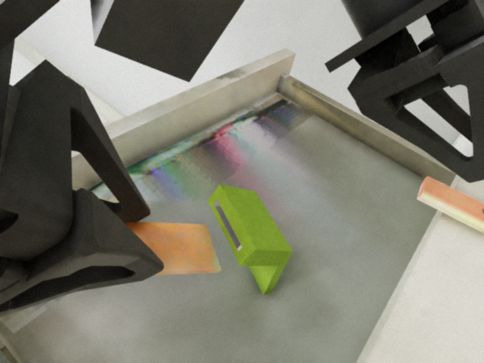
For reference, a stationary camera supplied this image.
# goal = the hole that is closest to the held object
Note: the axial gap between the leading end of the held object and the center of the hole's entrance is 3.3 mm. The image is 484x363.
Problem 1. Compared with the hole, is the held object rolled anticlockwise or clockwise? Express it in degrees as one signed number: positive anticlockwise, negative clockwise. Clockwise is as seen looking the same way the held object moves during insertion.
-3

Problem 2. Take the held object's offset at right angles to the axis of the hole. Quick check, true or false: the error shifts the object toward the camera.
False

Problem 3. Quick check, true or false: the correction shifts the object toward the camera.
True

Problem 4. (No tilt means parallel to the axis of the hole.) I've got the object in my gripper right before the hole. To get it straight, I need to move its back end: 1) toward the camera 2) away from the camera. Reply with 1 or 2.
1

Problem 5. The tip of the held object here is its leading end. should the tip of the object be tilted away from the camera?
yes

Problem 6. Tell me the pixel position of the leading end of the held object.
(212, 247)

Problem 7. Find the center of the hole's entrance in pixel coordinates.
(227, 224)

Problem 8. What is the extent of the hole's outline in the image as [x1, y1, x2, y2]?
[214, 201, 240, 248]

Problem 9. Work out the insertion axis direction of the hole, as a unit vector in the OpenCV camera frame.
[0.70, 0.16, 0.70]

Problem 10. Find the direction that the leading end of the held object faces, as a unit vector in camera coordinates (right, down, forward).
[0.81, 0.11, 0.57]

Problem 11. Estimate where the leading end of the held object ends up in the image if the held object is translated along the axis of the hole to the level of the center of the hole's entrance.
(216, 247)

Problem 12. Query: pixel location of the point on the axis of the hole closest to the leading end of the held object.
(223, 223)
